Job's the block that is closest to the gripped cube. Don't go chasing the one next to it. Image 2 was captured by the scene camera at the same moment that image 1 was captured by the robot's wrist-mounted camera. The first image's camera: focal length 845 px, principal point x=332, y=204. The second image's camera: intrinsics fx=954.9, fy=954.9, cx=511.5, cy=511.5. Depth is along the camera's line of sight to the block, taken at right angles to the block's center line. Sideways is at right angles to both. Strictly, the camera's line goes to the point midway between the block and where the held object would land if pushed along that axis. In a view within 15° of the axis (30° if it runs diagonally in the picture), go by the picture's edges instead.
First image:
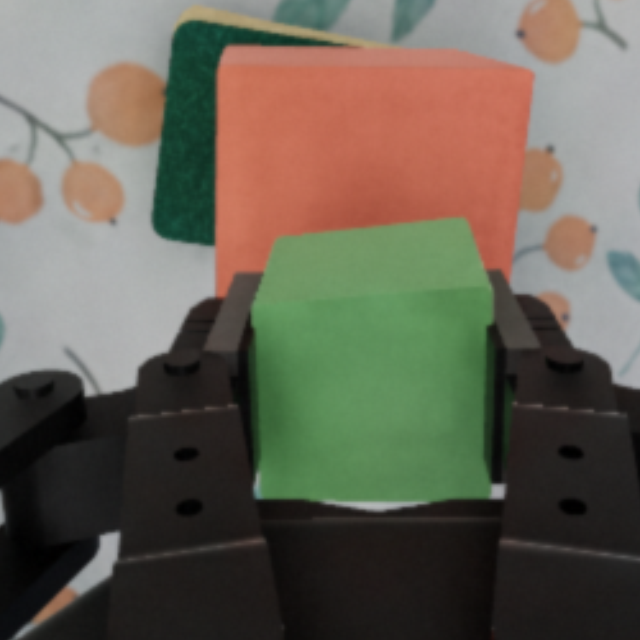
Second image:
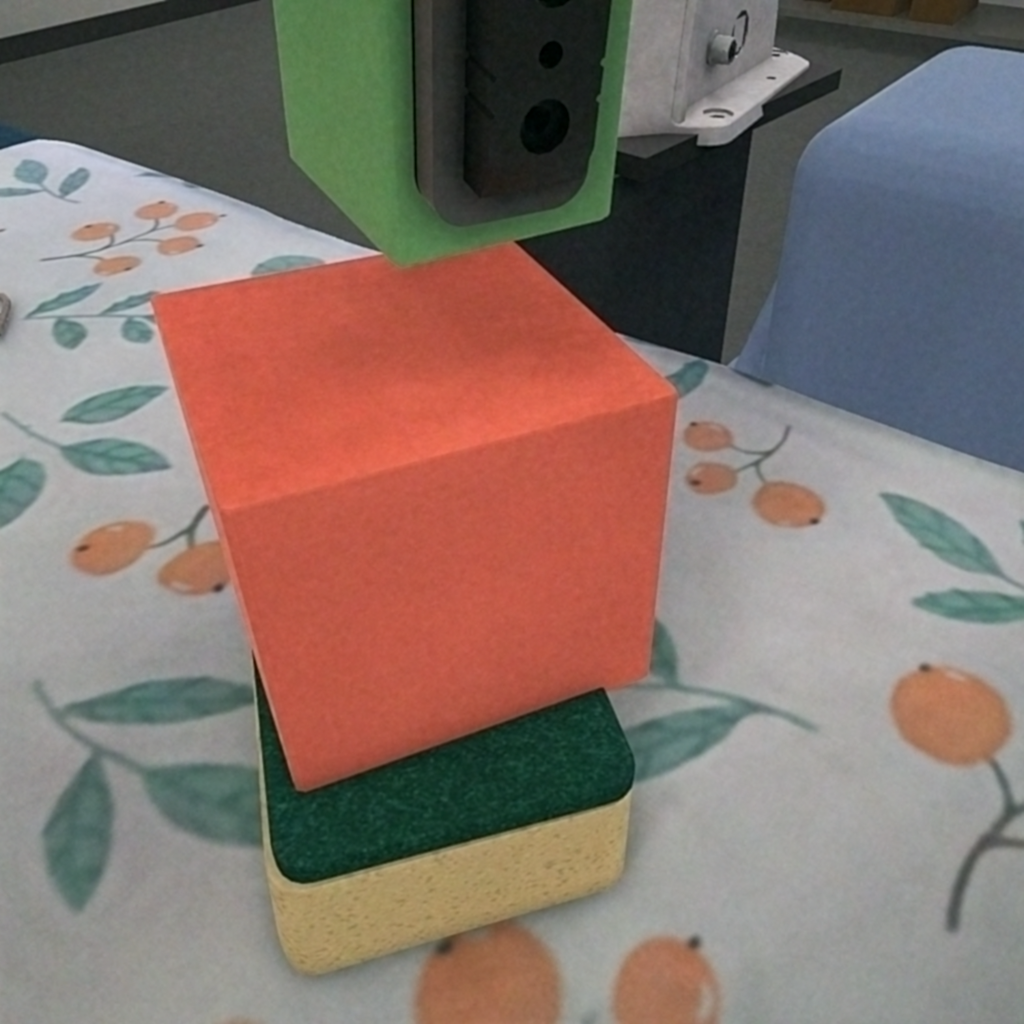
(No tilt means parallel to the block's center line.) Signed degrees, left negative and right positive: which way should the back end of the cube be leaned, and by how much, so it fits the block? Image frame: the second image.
-1.5°

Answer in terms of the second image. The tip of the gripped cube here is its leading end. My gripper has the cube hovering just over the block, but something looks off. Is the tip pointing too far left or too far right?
Too far left.

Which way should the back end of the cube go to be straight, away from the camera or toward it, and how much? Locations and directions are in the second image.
Away from the camera, 7.0 degrees.

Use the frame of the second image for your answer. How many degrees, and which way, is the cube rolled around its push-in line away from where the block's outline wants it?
3.2° counterclockwise.

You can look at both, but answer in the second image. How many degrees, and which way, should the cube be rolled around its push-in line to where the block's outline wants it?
3.2° clockwise.

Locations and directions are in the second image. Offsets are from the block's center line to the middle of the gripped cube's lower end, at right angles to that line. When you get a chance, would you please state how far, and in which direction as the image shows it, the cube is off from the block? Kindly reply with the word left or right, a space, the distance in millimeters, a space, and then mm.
right 10.9 mm

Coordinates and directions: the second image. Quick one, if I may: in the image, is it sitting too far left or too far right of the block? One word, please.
right

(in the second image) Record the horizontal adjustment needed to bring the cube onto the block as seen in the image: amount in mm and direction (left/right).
10.9 mm left
